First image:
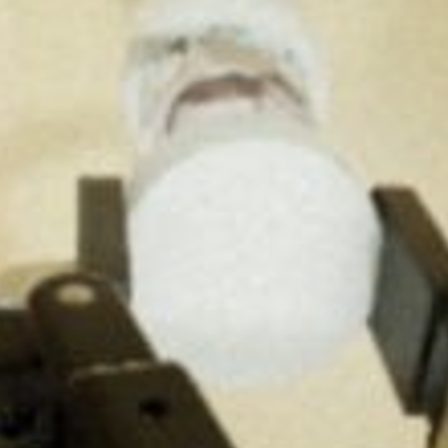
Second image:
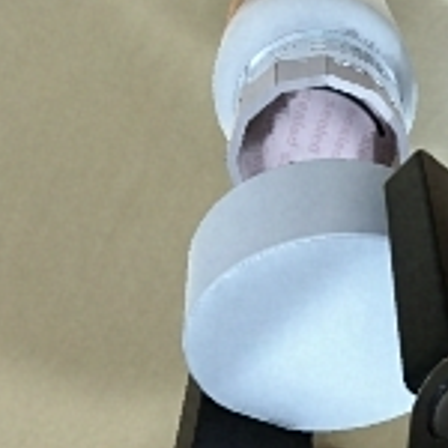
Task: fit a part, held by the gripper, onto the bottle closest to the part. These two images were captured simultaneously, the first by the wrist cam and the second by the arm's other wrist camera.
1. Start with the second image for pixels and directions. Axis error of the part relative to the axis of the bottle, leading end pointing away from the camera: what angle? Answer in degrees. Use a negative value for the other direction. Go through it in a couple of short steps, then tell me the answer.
Leading end at x=330, y=272
10 mm back along its center line: x=335, y=316
If it were straight, that would be at x=333, y=310
The difference has a component of 6.7 px further from the camera
At about 5.01 px/mm, that's 6.7 / 5.01 = 1.3 mm
Its back end leans asin(1.3 / 10) = 7° that way, so its leading end points nearer to the camera
Answer: -7
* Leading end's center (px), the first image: x=239, y=233
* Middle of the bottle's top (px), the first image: x=232, y=151
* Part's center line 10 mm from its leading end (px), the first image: x=247, y=255
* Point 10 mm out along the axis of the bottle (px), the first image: x=234, y=170
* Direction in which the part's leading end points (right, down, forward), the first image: [0.06, -0.22, 0.97]
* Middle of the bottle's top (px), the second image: x=321, y=168
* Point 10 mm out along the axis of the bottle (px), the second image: x=323, y=191
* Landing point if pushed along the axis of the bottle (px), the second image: x=320, y=168
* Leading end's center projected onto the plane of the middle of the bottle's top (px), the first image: x=233, y=151
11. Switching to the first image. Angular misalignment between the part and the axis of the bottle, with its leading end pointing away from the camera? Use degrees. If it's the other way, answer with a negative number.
5
